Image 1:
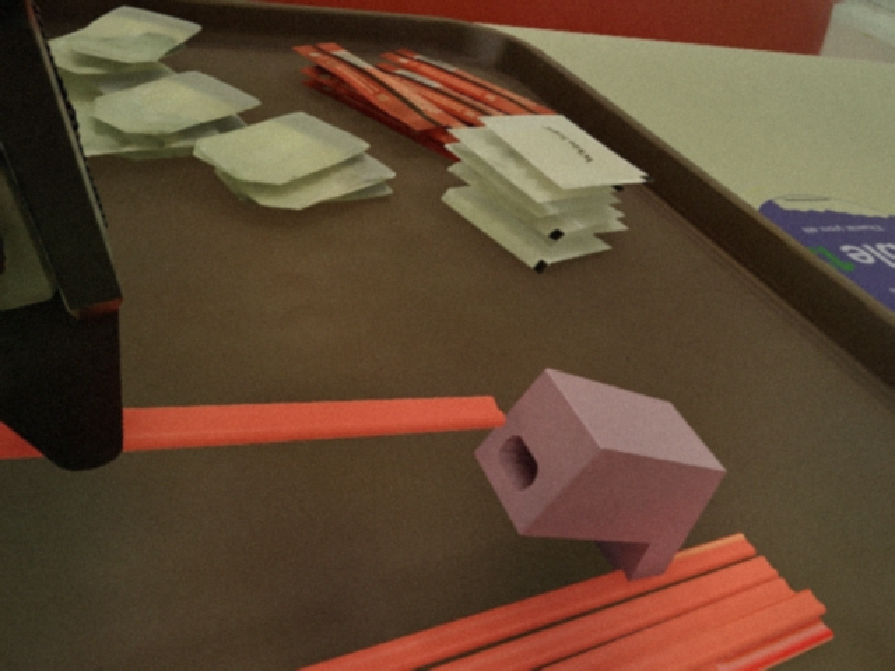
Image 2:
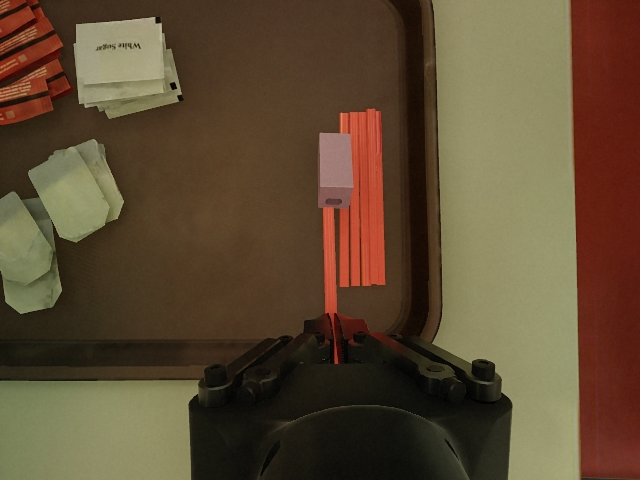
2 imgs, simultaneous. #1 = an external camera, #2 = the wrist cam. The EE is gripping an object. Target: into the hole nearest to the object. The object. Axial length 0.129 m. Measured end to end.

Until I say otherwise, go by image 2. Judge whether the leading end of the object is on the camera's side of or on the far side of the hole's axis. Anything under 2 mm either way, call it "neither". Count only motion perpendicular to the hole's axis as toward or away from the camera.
camera's side

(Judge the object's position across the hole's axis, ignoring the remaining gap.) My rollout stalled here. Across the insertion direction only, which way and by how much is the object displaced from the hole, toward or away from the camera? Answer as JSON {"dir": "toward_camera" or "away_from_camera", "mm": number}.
{"dir": "toward_camera", "mm": 8}

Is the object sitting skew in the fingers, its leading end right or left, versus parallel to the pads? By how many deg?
0°

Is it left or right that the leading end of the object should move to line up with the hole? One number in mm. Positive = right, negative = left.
3

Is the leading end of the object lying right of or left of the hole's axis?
left

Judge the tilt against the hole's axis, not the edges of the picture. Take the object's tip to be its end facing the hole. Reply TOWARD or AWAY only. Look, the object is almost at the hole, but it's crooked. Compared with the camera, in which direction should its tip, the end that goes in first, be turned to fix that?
AWAY

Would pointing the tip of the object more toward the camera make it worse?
Yes
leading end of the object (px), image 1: (495,411)
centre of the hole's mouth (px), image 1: (517,462)
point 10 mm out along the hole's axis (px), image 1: (480,456)
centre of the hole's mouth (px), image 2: (333,201)
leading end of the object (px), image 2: (328,207)
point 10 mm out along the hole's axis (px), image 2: (334,215)
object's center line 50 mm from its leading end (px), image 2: (330,290)
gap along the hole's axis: 10 mm
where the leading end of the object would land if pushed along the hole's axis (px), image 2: (328,194)
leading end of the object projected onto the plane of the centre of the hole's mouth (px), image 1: (531,419)

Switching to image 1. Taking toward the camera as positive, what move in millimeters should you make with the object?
-2 mm

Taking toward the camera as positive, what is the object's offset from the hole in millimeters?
2 mm
